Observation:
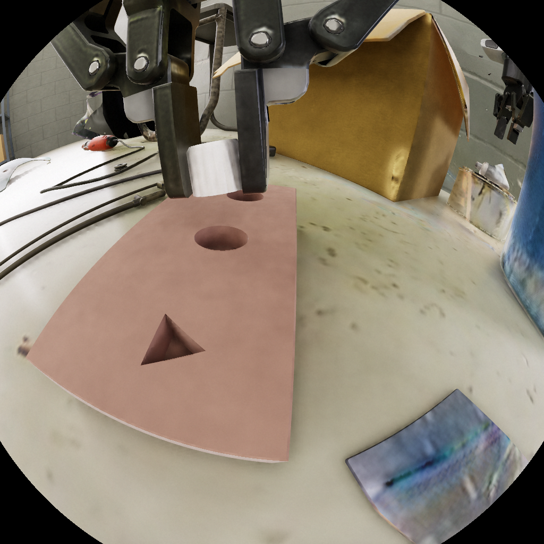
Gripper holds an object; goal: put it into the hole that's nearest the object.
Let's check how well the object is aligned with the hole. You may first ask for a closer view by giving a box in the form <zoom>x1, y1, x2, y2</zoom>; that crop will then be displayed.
<zoom>130, 150, 290, 310</zoom>
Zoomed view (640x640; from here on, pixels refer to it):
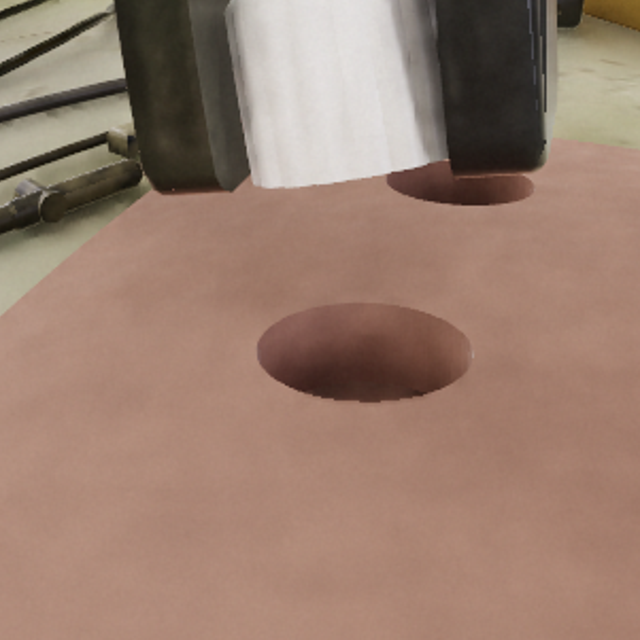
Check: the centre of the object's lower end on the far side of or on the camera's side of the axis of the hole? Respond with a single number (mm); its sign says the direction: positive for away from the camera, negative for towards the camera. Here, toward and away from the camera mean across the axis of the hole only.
-0.3
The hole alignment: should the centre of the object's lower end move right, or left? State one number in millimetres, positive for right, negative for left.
0.0
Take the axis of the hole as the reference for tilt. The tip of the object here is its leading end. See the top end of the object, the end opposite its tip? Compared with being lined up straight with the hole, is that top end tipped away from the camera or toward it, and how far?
Away from the camera, 9 degrees.
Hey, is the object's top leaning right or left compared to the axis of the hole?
left
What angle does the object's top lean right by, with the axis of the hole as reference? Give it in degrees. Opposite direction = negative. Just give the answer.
-10
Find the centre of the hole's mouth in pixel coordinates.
x=364, y=347
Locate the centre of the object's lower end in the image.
x=362, y=159
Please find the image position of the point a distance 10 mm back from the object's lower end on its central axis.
x=343, y=41
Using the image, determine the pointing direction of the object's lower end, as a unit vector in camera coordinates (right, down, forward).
[0.09, 0.83, 0.54]
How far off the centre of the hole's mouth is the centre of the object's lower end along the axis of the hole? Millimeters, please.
18.4 mm
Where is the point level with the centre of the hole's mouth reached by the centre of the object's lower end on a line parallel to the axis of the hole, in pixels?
x=364, y=349
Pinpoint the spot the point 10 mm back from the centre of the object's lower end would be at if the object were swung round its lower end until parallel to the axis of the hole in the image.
x=365, y=42
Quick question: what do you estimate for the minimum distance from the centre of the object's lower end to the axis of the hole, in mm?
0.3 mm
